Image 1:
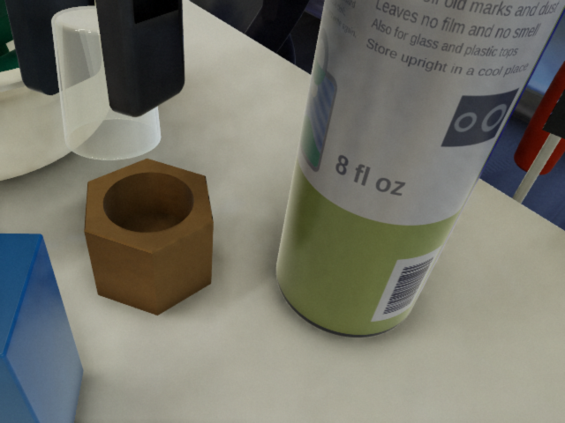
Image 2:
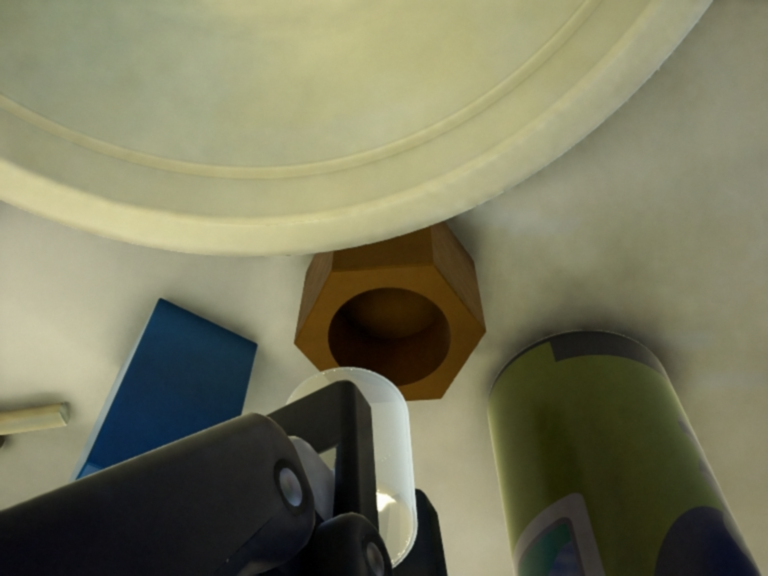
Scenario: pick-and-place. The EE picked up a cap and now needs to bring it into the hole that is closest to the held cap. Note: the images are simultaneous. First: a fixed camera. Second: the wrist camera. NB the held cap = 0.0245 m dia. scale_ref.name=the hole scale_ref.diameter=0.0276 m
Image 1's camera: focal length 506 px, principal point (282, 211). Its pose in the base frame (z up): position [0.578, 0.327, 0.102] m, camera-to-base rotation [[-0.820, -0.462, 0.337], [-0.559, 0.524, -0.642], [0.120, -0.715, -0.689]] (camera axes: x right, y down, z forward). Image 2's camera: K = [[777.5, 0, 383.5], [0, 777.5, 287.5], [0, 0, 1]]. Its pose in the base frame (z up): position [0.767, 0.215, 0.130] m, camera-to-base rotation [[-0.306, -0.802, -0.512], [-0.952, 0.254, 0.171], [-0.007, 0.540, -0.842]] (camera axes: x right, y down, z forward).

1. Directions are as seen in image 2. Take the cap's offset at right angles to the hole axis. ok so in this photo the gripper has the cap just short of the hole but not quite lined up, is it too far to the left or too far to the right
too far to the left
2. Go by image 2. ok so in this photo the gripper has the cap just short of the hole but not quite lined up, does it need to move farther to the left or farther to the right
farther to the right
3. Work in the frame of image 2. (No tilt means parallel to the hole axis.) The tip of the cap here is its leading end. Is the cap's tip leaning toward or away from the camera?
It's leaning away from the camera.
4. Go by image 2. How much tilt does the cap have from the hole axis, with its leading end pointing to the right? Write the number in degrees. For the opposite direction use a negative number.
-3.9
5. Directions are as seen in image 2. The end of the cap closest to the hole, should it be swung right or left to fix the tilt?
It should be swung right.
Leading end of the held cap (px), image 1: (114, 137)
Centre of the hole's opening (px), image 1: (149, 200)
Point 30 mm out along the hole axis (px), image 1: (142, 120)
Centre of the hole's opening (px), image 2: (389, 339)
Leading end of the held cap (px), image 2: (346, 420)
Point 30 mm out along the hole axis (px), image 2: (389, 432)
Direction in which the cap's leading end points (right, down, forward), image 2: [-0.07, -0.42, 0.91]
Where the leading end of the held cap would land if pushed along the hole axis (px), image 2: (351, 338)
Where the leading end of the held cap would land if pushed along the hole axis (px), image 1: (123, 209)
